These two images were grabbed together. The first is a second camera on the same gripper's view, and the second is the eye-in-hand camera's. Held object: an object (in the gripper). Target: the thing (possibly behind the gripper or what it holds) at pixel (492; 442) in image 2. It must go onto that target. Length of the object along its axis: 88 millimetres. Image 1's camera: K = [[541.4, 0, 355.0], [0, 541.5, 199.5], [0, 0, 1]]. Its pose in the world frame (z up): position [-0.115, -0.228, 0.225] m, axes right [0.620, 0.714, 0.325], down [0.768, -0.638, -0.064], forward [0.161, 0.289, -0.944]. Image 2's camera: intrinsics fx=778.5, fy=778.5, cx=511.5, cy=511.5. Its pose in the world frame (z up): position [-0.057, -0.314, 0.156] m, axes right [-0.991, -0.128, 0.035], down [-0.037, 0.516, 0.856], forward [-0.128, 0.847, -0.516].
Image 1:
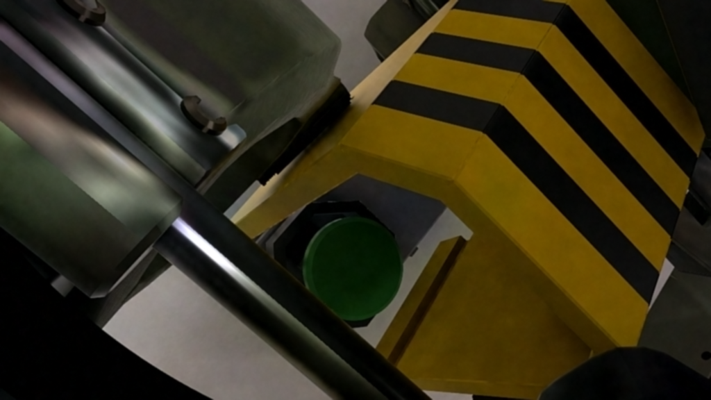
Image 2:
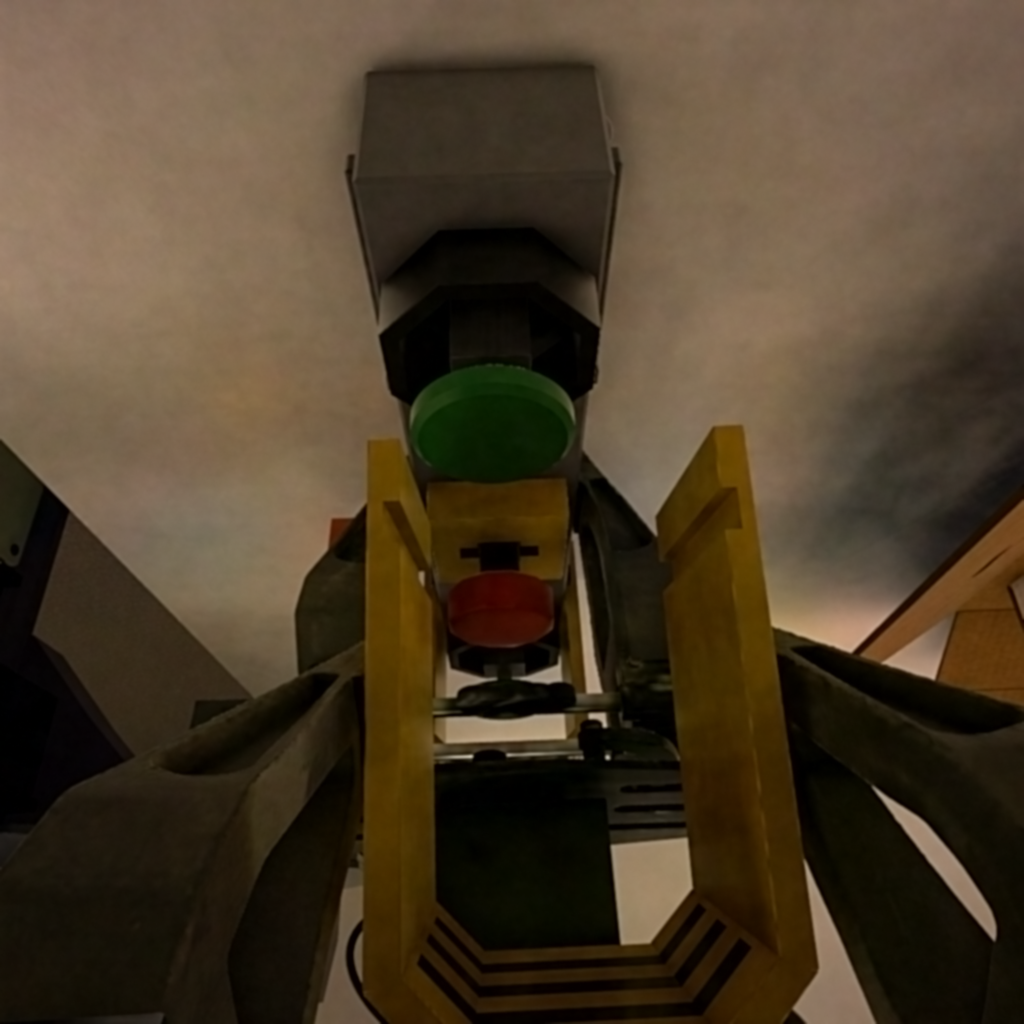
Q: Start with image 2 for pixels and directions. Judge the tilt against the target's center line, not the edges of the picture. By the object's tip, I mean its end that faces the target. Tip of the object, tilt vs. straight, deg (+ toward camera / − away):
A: 14°

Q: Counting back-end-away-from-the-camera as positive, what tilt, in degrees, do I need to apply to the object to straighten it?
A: -14 degrees

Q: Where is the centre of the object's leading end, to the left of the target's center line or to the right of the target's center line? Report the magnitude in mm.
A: 10.2 mm right

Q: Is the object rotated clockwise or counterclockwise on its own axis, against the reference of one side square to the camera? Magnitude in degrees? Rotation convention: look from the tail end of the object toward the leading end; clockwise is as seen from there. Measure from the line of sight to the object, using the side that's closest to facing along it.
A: 4° clockwise

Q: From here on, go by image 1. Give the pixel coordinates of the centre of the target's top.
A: (357, 268)

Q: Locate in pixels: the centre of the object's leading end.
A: (343, 248)

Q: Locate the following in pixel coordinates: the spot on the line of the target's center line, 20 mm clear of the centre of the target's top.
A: (381, 272)

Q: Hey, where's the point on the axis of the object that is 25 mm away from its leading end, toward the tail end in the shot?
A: (387, 231)

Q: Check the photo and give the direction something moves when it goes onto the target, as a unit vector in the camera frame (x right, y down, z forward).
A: [-0.32, 0.06, 0.94]

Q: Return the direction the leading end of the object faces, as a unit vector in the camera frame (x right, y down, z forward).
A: [-0.46, 0.25, 0.85]

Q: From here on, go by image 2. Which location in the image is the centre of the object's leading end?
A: (548, 482)

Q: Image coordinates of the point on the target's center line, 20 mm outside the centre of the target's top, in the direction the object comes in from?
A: (495, 532)

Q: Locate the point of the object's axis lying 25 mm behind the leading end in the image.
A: (556, 616)

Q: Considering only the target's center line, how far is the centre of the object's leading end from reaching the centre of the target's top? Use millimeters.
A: 10.0 mm

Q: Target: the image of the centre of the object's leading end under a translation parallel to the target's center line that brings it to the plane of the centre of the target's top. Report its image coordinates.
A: (545, 439)

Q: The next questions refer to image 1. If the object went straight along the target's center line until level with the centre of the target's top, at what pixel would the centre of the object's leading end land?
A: (333, 248)

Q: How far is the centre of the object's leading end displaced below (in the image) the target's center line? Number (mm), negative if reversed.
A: -5.3

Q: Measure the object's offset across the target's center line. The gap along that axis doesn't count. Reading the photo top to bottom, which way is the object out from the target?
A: Toward the top
